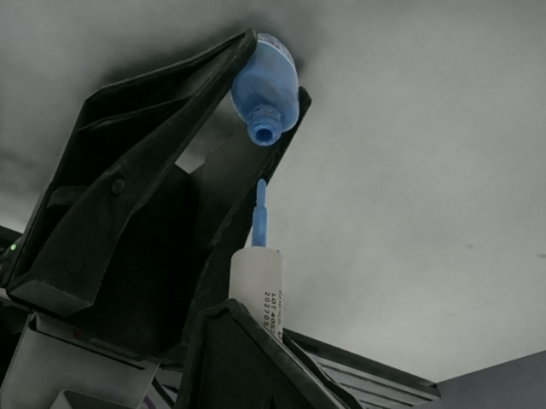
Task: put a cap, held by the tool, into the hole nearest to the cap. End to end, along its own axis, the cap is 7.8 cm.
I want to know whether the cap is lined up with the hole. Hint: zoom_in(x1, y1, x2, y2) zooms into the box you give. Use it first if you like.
zoom_in(200, 100, 360, 260)
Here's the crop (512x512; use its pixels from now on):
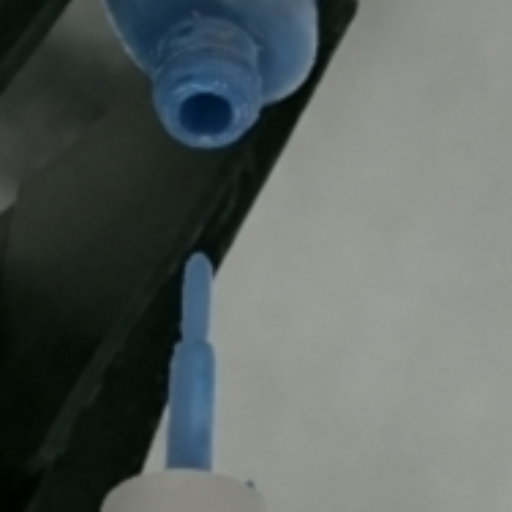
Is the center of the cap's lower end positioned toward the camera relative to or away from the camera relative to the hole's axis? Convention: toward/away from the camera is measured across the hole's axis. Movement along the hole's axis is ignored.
away
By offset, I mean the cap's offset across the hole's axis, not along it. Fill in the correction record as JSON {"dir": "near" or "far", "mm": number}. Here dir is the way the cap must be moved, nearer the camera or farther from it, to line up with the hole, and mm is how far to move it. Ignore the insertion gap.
{"dir": "near", "mm": 7.0}
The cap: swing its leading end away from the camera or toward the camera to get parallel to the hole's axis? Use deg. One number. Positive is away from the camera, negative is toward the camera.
0.8
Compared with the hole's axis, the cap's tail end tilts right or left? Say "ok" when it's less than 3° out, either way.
ok
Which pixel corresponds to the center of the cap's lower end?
[199, 256]
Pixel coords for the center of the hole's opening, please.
[205, 114]
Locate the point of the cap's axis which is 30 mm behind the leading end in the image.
[187, 478]
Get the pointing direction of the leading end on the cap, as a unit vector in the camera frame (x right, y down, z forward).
[0.02, -0.77, 0.63]
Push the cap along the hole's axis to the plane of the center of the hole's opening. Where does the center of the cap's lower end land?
[201, 158]
